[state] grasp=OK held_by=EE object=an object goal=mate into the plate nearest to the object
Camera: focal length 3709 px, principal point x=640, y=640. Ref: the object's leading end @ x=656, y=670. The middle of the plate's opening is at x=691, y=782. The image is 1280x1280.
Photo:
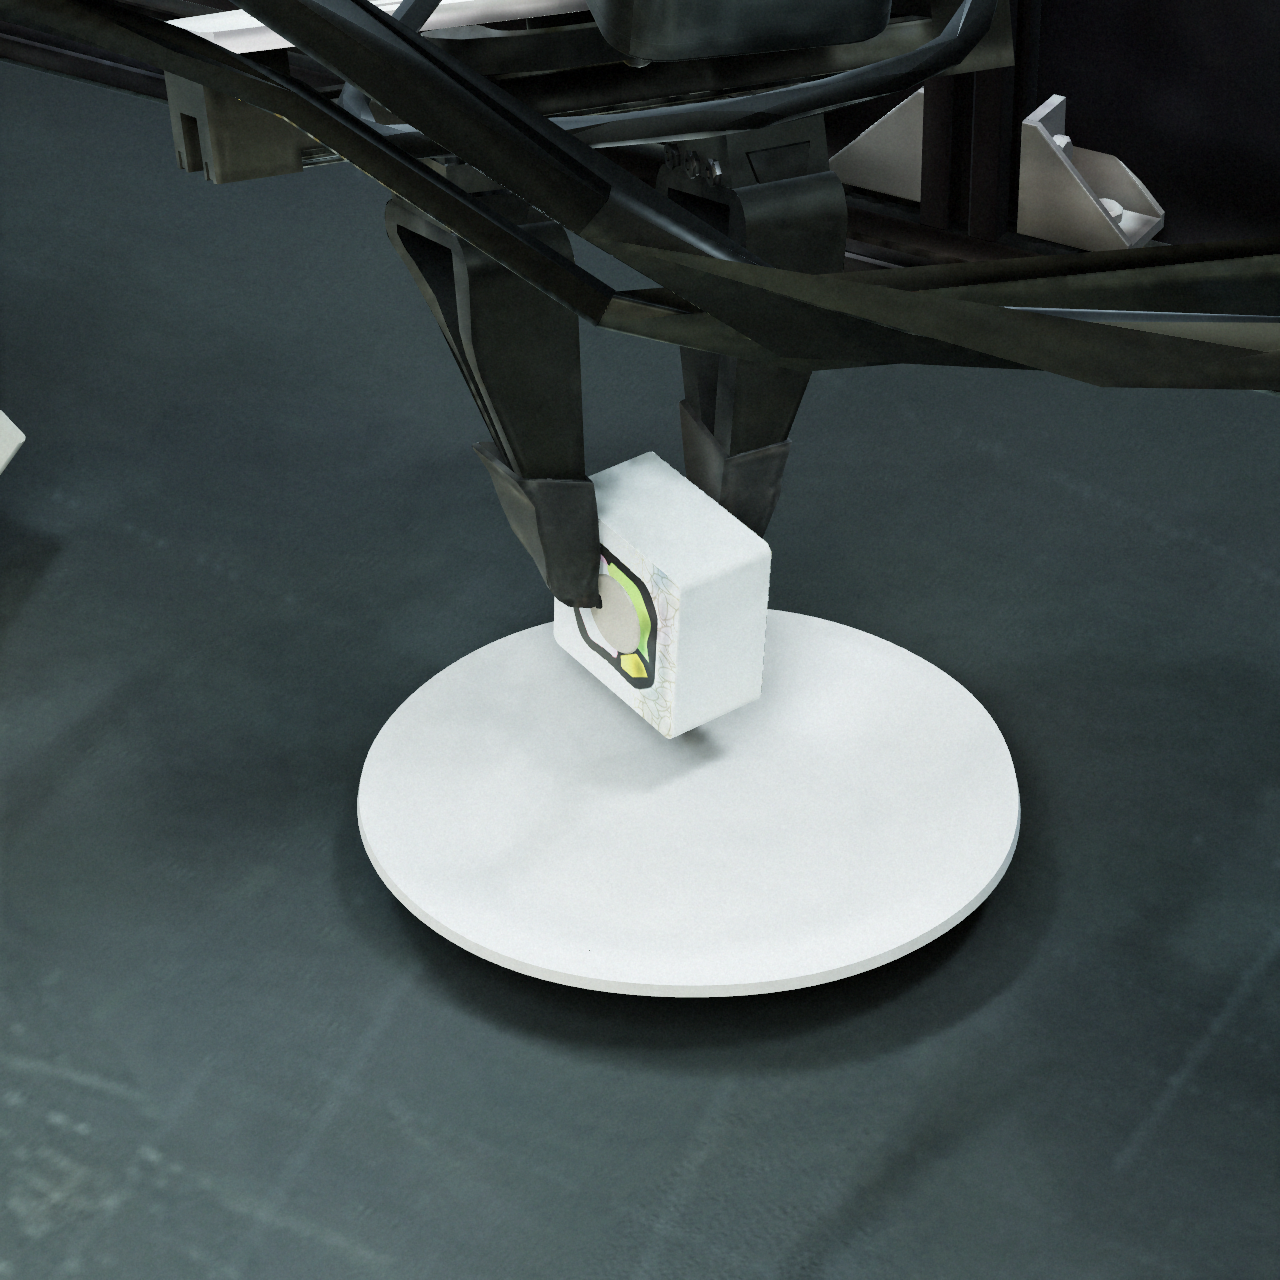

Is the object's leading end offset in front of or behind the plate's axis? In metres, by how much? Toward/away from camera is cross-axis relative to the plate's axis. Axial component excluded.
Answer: 0.032 m behind
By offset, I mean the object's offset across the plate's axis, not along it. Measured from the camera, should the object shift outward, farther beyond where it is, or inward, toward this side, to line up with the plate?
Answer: Inward
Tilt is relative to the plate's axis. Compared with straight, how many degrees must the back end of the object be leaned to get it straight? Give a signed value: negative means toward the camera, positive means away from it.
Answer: +5°
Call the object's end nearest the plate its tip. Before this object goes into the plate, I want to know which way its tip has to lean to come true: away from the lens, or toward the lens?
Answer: Toward the lens
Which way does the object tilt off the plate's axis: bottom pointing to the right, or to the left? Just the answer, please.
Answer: left
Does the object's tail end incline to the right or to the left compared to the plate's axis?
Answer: right
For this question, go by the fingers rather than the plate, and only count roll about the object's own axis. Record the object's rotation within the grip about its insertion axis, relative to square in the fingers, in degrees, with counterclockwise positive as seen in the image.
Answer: +18°
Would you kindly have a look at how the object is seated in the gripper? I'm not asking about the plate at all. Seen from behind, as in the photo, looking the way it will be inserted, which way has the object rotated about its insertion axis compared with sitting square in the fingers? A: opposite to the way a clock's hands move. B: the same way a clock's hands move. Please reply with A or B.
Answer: A
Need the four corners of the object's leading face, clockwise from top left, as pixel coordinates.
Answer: x=553, y=640, x=641, y=602, x=760, y=702, x=671, y=743
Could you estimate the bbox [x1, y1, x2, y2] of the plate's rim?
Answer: [373, 612, 1006, 978]
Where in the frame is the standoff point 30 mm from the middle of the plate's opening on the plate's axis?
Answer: x=690, y=646
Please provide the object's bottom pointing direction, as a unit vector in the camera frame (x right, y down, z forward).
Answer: [-0.04, 0.78, 0.62]
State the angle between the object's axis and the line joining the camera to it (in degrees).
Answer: 51
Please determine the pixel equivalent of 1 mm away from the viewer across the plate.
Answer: 3.1
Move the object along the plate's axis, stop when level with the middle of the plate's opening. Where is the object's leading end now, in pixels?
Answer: x=656, y=684
